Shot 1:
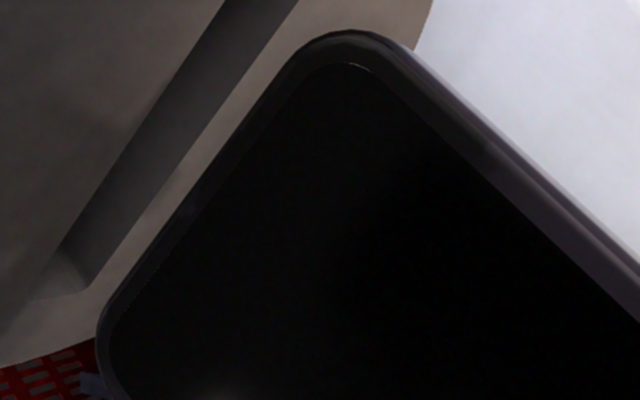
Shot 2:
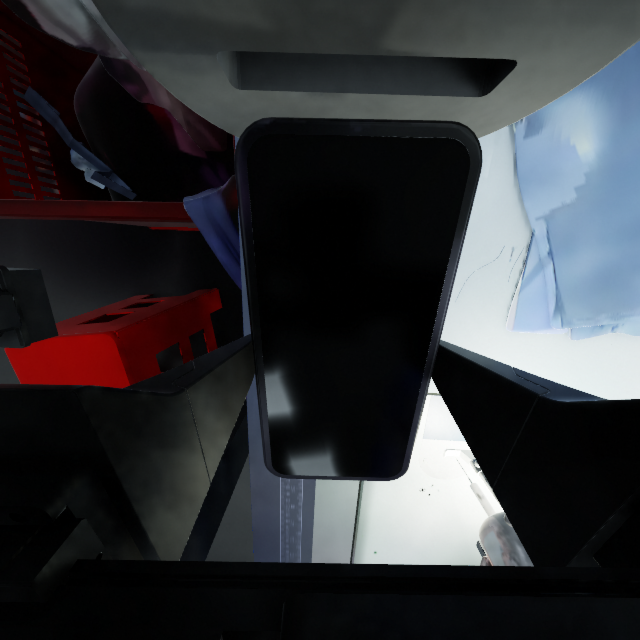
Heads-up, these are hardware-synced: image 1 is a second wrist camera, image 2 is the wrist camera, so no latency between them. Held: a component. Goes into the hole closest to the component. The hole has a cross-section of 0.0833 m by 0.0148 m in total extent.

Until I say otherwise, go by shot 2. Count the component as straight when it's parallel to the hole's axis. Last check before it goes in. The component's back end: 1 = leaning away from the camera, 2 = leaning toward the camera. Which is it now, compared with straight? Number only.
1
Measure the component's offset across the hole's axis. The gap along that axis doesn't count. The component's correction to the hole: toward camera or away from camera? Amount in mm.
Toward camera, 1.7 mm.
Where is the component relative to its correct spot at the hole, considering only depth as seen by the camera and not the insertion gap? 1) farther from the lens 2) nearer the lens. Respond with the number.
1
